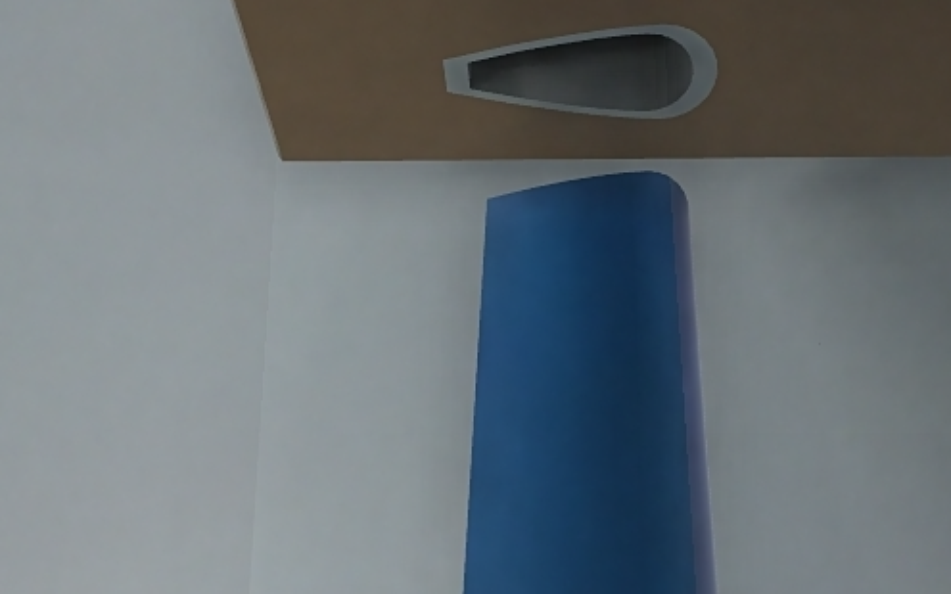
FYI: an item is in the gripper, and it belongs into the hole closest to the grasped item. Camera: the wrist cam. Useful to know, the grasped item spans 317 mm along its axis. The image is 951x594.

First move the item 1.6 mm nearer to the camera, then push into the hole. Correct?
Not yet. Tilt the item's rear end 17° further from the camera, pivoting on its leading end. Then make that move, and guide it straight in.
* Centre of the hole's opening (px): (580, 74)
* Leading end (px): (588, 213)
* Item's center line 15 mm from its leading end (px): (589, 397)
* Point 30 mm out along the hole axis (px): (588, 516)
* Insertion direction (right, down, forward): [0.04, -0.81, 0.58]
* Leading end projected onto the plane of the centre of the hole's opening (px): (585, 87)
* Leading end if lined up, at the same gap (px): (582, 201)
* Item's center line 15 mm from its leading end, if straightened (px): (592, 437)
